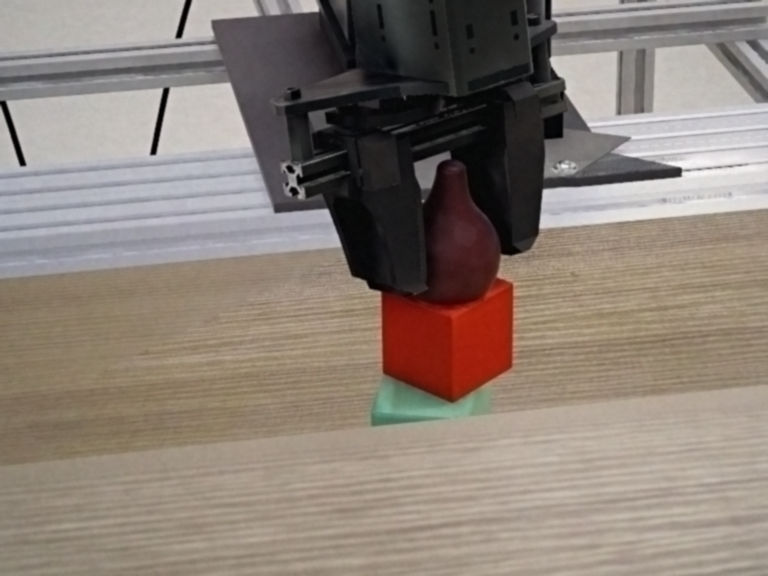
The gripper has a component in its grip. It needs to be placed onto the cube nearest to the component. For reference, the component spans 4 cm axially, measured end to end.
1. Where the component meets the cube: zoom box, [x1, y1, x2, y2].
[310, 120, 560, 370]
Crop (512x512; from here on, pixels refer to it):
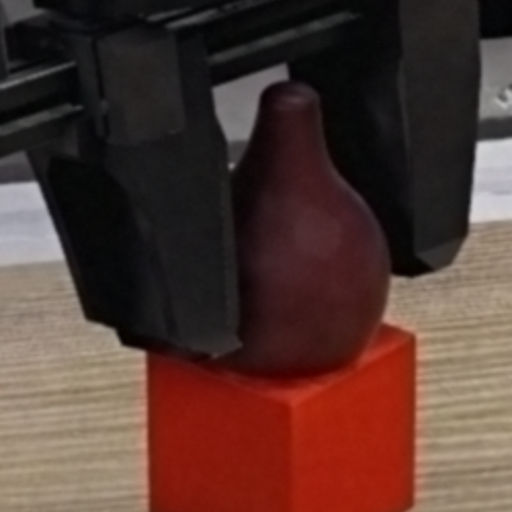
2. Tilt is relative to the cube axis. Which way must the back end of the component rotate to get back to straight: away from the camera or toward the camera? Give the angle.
Away from the camera, 4°
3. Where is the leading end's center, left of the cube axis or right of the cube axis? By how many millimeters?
left, 1 mm
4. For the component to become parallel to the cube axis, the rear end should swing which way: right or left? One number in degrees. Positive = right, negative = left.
-3
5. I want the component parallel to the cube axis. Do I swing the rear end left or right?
left
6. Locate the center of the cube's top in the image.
x=279, y=339
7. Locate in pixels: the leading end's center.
x=275, y=330
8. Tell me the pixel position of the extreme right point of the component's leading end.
x=375, y=335
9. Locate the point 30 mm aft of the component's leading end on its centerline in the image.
x=286, y=148
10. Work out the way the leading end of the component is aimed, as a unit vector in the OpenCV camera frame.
[-0.04, 0.86, 0.50]
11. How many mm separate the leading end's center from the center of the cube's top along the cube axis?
2 mm
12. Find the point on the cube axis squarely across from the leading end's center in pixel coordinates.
x=279, y=330
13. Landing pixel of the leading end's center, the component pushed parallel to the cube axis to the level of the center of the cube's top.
x=275, y=340
